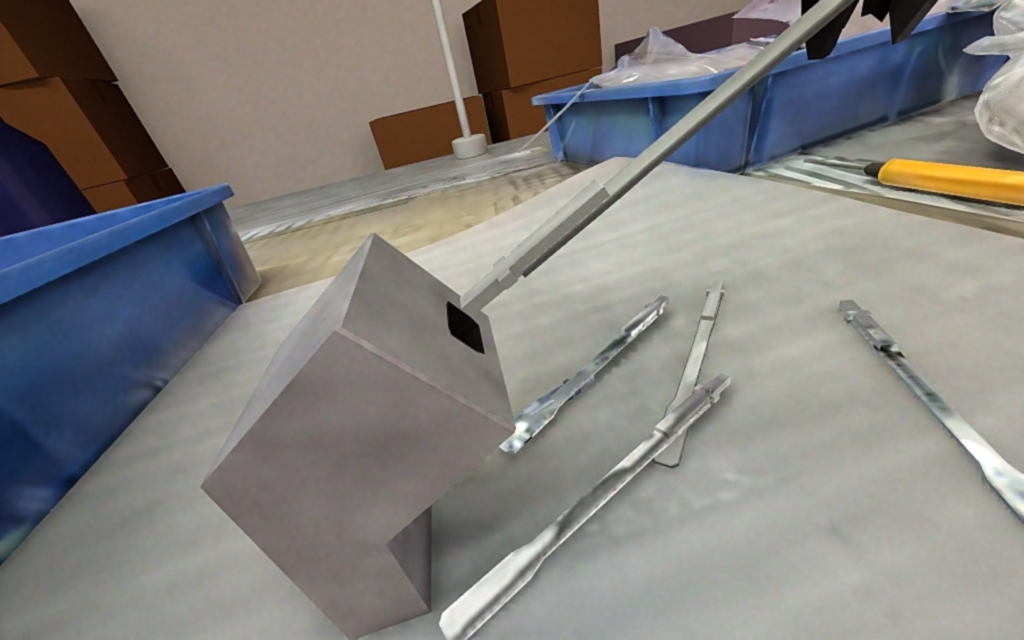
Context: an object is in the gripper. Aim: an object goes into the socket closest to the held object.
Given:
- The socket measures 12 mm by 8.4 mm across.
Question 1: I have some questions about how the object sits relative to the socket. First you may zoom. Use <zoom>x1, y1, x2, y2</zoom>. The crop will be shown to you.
<zoom>360, 200, 620, 460</zoom>
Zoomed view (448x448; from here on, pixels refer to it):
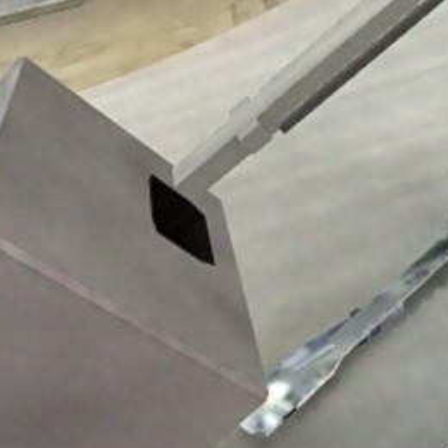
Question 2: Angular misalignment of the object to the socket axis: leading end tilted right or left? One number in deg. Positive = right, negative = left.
-5
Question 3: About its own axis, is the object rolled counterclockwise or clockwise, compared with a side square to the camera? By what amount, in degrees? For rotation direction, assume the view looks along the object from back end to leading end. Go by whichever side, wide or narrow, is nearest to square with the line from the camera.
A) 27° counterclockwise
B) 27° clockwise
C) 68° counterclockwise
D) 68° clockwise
A
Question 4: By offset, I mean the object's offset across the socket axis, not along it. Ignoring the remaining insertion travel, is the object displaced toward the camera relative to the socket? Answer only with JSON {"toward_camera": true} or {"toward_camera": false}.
{"toward_camera": true}
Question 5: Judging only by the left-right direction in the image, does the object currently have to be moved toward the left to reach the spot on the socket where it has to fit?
No
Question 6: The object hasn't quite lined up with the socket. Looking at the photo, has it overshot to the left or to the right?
It has overshot to the left.
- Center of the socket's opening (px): (180, 219)
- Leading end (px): (182, 185)
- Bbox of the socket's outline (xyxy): [151, 180, 211, 261]
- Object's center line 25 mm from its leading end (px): (369, 25)
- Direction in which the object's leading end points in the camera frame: [-0.76, 0.62, 0.22]
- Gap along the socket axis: 5.6 mm
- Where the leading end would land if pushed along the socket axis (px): (147, 220)
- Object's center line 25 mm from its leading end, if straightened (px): (354, 7)
